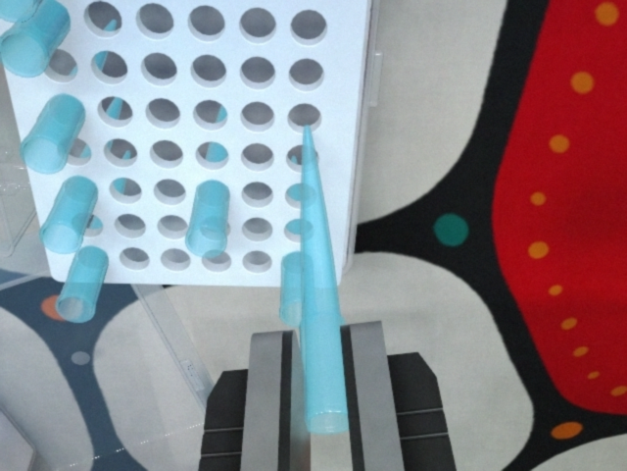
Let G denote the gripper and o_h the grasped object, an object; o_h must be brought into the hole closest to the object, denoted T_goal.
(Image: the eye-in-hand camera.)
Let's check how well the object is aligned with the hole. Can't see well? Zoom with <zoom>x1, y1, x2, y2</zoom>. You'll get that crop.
<zoom>240, 80, 390, 230</zoom>
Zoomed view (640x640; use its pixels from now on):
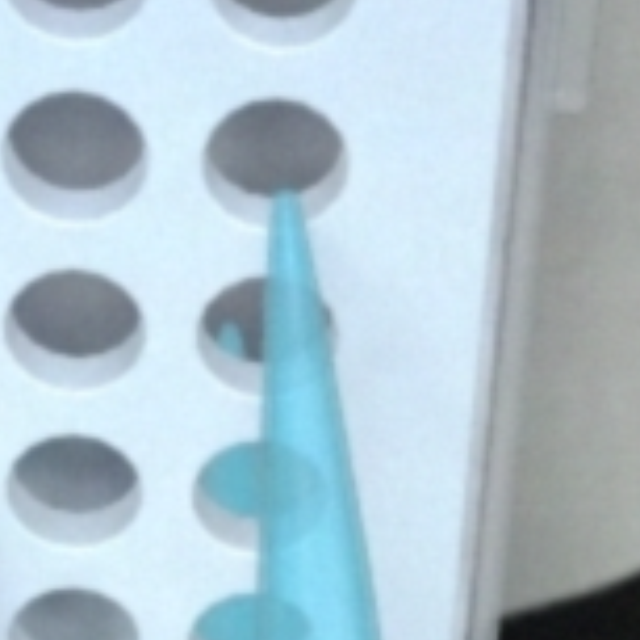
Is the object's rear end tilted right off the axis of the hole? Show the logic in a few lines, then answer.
Leading end at [285, 199]
20 mm back along its center line: [306, 481]
If it were straight, that would be at [290, 400]
The difference has a component of 14.7 px right
At about 20.6 px/mm, that's 14.7 / 20.6 = 0.7 mm
Its rear end leans asin(0.7 / 20) = 2° that way, so its leading end points left
So: yes
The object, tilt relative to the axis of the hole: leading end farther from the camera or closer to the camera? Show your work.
If it were straight, the object would be seen about 28° from end-on
It's seen about 43° from end-on
Its rear end leans 43 - 28 = 15° farther from the camera, so its leading end points closer to the camera
So: closer
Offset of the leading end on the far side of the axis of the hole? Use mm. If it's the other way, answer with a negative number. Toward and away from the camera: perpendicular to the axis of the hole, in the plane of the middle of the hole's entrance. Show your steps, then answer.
Leading end at [285, 199], hole at [275, 167]
Gap along the axis ≈ 0.3 mm
Pushed straight in, it lands at [285, 196]
Its miss has a component of 29.7 px farther from the camera
Scale that way ≈ 16.94 px/mm
Offset = 29.7 / 16.94 = 1.8 mm
So: 1.8
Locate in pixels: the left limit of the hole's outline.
[203, 168]
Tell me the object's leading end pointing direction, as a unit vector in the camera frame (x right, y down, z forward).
[-0.06, -0.78, 0.62]
